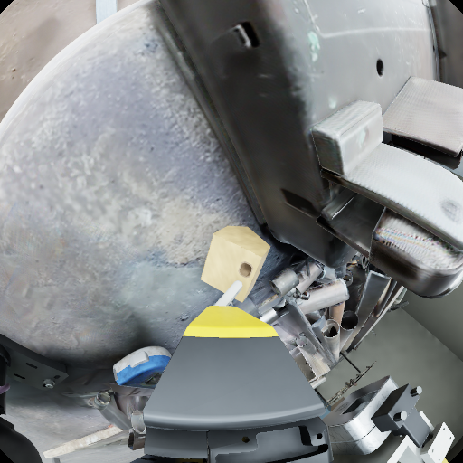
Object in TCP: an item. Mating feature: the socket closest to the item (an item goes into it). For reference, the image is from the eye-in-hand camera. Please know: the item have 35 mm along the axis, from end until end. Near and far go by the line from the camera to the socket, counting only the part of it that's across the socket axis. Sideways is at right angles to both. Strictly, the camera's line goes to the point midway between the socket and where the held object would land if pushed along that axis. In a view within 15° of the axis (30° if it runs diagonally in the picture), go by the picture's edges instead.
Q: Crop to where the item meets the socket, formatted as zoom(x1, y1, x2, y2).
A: zoom(190, 230, 290, 330)
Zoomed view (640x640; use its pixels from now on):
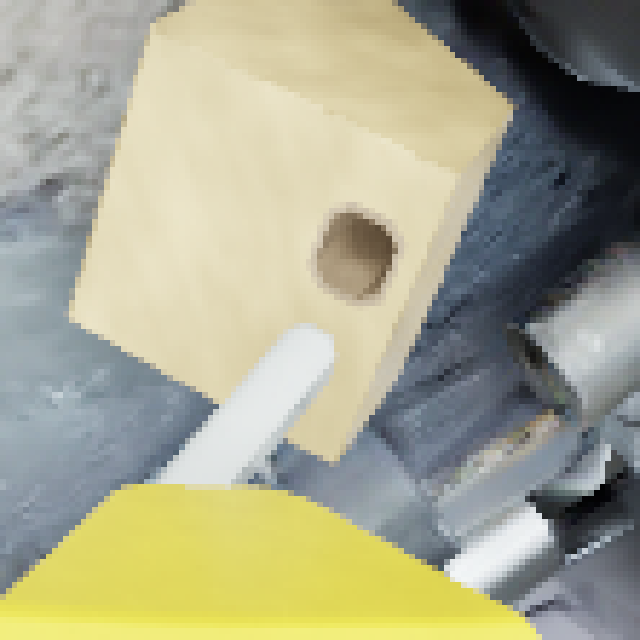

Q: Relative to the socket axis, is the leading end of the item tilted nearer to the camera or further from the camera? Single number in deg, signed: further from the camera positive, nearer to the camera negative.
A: -17

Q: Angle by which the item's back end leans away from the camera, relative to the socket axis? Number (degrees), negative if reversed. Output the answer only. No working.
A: 17

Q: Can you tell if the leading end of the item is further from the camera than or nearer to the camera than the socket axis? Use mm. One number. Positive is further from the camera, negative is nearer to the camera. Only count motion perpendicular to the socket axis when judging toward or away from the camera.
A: -5.2

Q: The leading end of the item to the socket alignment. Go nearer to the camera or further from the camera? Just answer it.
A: Further

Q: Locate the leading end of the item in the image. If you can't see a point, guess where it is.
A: [317, 345]

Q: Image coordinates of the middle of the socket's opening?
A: [355, 255]

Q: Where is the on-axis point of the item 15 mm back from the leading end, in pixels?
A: [231, 447]

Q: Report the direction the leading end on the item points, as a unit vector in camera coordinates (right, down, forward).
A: [0.53, -0.46, 0.71]

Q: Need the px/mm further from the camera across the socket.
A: 7.5

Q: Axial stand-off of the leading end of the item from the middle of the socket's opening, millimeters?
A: 25.0 mm

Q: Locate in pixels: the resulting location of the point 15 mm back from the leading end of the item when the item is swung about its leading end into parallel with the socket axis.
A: [251, 421]

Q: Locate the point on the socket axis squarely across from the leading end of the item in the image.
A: [264, 356]

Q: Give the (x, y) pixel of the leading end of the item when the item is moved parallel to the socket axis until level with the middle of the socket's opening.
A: [402, 243]
